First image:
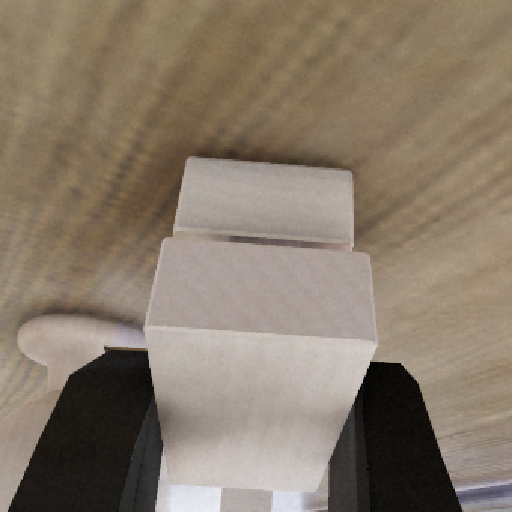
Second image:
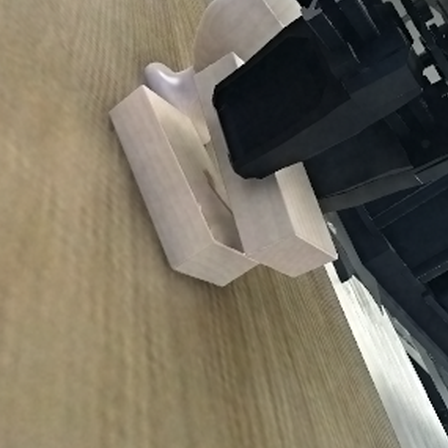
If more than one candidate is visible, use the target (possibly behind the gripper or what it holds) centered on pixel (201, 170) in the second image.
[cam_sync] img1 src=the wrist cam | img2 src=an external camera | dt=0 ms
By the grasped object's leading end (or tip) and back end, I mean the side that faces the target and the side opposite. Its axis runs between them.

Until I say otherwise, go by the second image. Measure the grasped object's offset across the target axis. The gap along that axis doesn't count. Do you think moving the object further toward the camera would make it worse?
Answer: Yes
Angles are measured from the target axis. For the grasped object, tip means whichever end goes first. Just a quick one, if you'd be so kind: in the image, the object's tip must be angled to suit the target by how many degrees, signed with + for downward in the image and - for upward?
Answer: +7°
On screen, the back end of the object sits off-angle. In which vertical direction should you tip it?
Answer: Up
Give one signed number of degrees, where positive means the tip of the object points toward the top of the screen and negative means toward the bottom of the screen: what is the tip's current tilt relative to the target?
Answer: 7
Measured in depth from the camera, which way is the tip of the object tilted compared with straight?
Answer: Away from the camera
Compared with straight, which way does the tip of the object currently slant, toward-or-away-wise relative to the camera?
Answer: Away from the camera
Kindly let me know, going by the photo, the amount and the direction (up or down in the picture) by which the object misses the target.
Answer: Down, 8.1 mm
